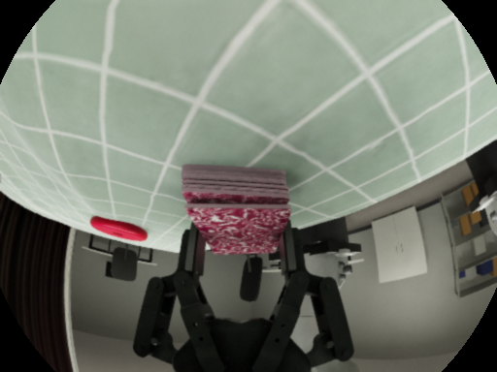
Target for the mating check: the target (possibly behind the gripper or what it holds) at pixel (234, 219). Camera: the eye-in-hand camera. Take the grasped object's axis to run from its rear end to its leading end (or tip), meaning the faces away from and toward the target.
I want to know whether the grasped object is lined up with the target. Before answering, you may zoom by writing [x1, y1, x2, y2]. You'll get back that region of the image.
[160, 140, 390, 370]
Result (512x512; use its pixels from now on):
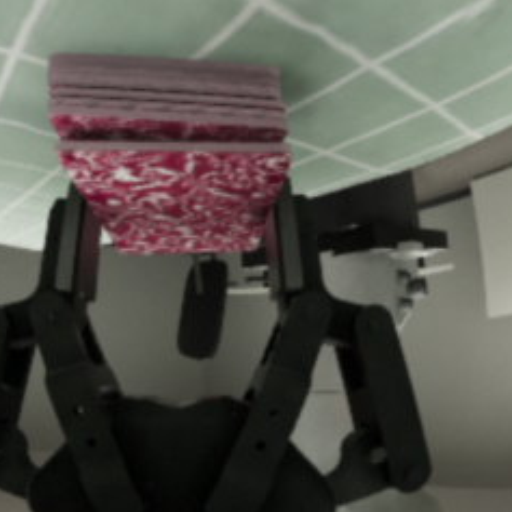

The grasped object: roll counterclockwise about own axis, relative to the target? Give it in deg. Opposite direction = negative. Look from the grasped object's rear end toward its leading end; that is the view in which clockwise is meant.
7

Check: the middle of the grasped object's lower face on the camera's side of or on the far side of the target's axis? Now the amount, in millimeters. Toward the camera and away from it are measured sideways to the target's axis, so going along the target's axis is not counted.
Hard to tell from this view: somewhere between 3.0 mm to the camera's side and 7.0 mm to the far side. A closer look or another angle would help.

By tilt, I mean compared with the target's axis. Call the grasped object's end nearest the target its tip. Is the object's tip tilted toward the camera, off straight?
No.

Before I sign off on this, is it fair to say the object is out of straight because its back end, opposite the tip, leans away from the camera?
No
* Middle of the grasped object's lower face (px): [180, 207]
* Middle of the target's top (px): [164, 175]
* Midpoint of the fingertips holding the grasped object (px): [180, 198]
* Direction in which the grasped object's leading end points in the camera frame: [0.00, -0.81, 0.59]
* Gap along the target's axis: 9.8 mm
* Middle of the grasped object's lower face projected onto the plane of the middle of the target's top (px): [180, 178]
